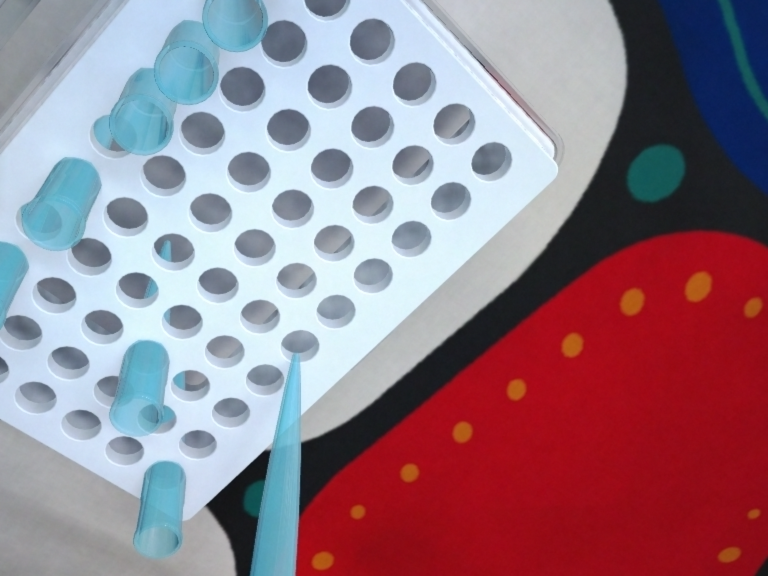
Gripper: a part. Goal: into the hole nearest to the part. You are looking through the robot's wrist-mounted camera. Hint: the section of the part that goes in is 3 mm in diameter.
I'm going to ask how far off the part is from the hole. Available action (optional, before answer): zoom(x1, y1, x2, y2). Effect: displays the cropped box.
zoom(190, 300, 390, 500)
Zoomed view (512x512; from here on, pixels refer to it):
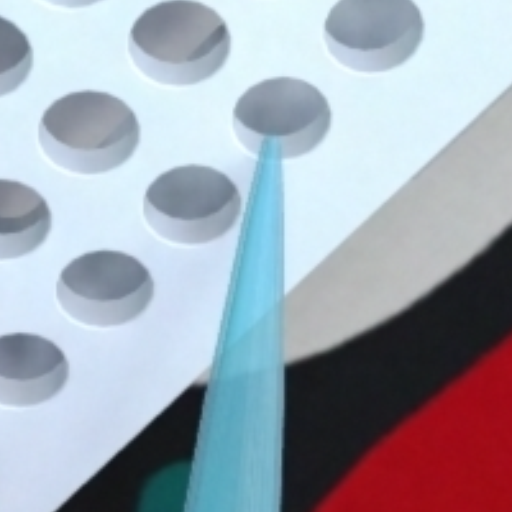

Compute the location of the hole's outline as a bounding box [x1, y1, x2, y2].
[233, 79, 328, 160]

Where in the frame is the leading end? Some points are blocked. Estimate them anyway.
(272, 141)

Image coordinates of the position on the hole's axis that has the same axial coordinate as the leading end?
(281, 122)

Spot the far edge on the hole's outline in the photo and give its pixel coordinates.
(285, 160)

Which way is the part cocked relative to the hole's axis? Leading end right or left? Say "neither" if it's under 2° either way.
Right

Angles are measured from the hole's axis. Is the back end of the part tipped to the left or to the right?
left

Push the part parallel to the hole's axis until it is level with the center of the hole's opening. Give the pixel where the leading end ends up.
(271, 139)

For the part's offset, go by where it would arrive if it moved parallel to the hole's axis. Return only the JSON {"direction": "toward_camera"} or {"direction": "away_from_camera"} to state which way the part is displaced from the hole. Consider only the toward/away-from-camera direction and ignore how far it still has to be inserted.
{"direction": "away_from_camera"}

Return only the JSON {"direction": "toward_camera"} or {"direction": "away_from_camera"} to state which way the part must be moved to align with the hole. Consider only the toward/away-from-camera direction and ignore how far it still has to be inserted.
{"direction": "toward_camera"}

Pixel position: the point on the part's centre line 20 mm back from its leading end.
(250, 339)

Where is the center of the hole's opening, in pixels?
(280, 120)

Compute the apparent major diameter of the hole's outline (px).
96

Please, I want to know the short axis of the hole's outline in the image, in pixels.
81

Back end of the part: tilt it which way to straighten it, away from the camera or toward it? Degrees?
Toward the camera, 12°

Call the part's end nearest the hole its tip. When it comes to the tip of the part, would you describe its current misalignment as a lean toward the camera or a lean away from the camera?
Toward

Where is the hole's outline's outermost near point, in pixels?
(276, 79)
